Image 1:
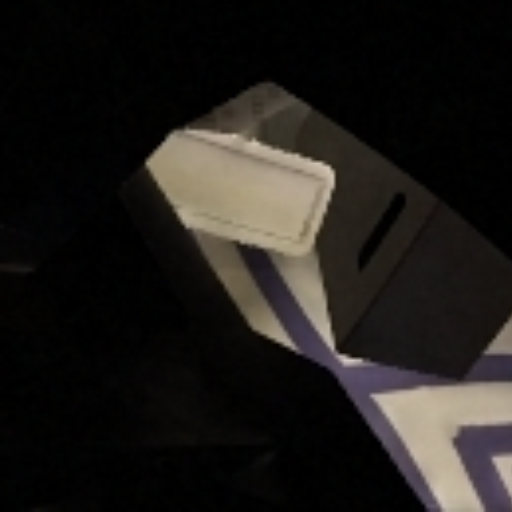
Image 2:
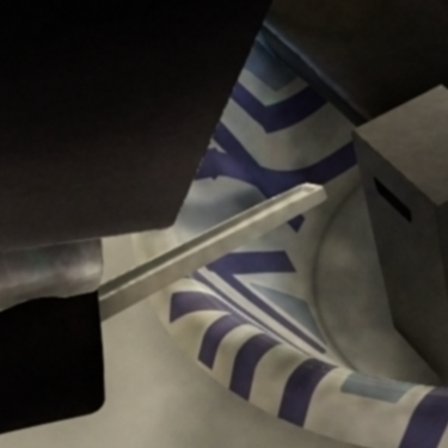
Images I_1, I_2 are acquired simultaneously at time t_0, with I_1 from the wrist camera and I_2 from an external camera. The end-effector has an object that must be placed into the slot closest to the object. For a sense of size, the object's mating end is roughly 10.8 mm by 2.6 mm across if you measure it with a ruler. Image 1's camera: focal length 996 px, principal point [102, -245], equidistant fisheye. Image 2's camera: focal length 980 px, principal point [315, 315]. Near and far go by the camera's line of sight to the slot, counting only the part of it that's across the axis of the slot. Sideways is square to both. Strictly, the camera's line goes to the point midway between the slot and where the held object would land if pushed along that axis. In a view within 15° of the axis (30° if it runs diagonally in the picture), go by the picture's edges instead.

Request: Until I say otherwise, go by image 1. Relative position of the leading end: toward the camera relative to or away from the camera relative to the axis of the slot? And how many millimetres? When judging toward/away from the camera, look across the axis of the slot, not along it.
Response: Toward, 7.2 mm
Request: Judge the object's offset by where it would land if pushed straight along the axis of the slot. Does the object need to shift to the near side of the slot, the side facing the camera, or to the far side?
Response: far
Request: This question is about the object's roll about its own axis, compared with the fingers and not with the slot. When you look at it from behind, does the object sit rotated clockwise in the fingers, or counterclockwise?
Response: counterclockwise
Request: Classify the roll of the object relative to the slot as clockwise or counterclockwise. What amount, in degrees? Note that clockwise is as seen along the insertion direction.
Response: Counterclockwise, 28 degrees
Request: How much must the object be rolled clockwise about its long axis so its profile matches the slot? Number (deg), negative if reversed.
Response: 28
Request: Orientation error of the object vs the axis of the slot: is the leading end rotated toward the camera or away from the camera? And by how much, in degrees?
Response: Toward, 1 degree
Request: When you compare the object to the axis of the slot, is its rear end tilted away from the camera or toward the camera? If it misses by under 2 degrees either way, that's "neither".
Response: neither
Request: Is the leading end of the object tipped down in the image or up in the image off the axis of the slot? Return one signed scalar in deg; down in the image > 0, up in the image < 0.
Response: 0
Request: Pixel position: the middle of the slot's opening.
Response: [380, 230]
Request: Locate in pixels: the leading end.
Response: [320, 213]
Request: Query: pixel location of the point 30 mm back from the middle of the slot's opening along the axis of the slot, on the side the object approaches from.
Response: [144, 157]
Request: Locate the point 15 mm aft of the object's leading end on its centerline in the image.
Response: [192, 174]
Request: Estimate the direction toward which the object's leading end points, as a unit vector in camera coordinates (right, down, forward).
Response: [0.93, 0.36, 0.00]
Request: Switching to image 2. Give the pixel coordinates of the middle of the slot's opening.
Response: [392, 200]
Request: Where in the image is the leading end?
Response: [317, 190]
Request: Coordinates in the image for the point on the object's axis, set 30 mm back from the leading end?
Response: [150, 279]
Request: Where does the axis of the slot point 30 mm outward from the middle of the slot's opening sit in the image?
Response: [232, 286]
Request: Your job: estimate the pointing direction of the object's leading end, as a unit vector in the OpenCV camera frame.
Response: [0.85, -0.48, 0.20]
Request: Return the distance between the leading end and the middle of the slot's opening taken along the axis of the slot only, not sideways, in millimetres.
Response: 10.9 mm
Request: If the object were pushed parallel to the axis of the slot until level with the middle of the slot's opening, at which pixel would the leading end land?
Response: [374, 160]
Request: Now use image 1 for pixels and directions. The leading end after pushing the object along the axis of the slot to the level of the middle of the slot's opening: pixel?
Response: [406, 237]
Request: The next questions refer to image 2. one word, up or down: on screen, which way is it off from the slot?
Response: up
